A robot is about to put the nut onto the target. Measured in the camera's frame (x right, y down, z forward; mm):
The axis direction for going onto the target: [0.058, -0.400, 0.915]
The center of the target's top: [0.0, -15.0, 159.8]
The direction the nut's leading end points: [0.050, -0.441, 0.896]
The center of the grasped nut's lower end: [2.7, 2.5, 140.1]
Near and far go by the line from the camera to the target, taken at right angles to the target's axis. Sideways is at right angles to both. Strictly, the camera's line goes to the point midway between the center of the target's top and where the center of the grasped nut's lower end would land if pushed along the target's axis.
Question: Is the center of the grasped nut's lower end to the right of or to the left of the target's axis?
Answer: right

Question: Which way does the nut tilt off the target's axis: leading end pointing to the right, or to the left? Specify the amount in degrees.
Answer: left, 1 degree

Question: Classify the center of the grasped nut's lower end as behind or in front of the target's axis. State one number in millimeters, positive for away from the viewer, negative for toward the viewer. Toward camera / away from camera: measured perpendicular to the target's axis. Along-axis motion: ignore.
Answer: 7.6

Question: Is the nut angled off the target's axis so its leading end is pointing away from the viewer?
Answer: no
